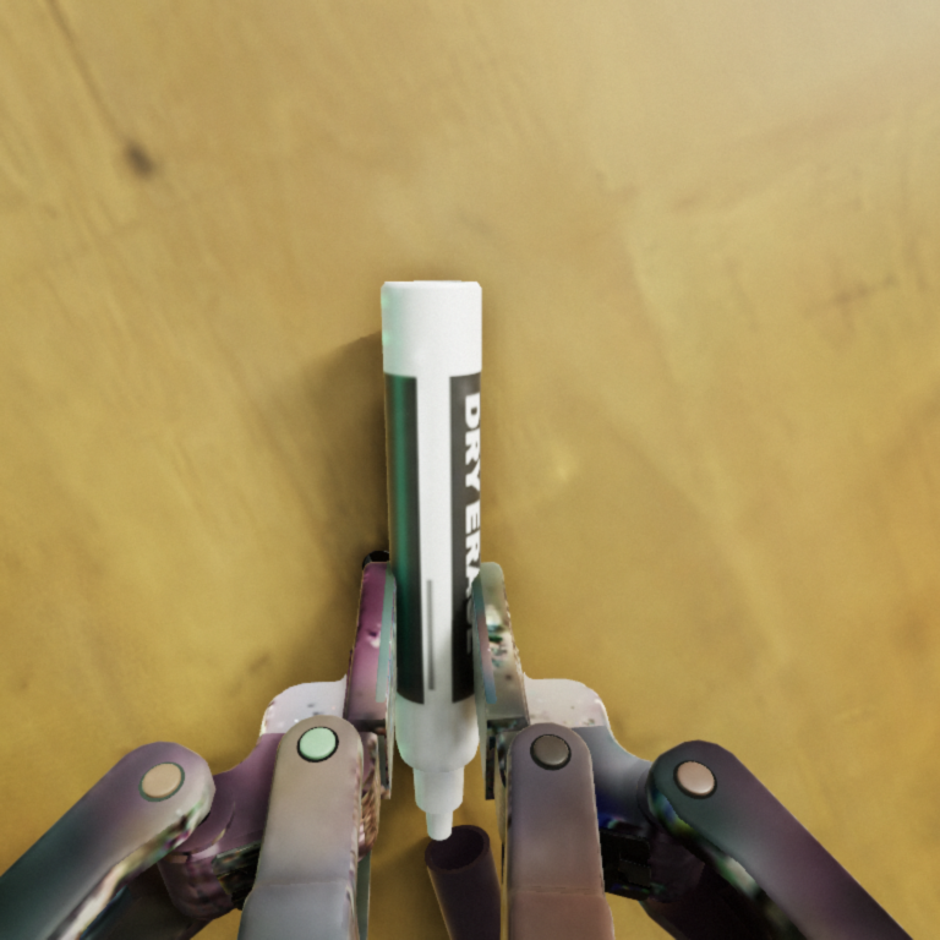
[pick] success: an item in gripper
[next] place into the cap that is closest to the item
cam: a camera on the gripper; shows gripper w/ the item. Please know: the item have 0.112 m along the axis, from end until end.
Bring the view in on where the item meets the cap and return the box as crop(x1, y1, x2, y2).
crop(370, 670, 620, 920)
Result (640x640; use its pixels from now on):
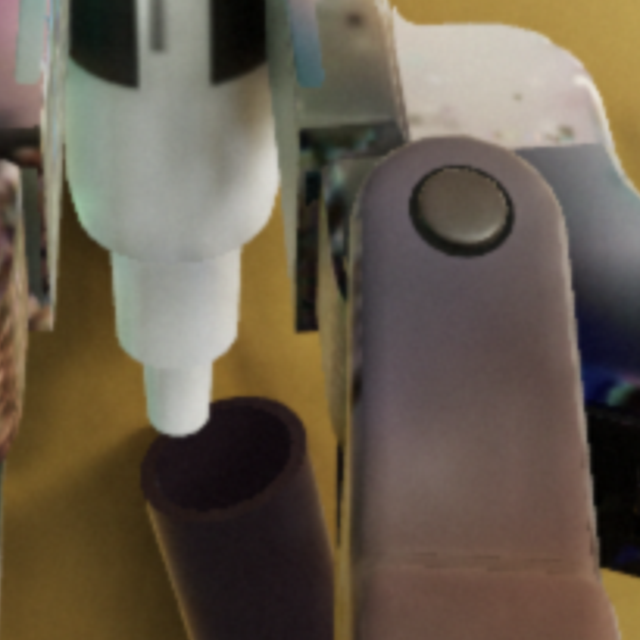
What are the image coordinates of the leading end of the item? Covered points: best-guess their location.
(178, 413)
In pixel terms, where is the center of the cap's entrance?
(223, 456)
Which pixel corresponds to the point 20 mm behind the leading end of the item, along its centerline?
(175, 203)
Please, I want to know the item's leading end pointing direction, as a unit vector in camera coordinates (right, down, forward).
[0.00, 0.96, 0.26]
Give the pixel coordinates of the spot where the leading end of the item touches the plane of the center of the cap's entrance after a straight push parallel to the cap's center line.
(195, 472)
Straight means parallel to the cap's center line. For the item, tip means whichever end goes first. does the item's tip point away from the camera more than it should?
yes
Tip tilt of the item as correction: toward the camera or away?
As correction, the tip should be tilted 6° toward the camera.
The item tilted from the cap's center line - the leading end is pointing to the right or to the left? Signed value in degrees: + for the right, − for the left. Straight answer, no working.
-12
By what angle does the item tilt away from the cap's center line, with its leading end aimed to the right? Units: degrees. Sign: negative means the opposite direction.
-12
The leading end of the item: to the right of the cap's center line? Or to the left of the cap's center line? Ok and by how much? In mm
3 mm left
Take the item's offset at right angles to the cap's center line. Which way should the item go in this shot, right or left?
It should go right.
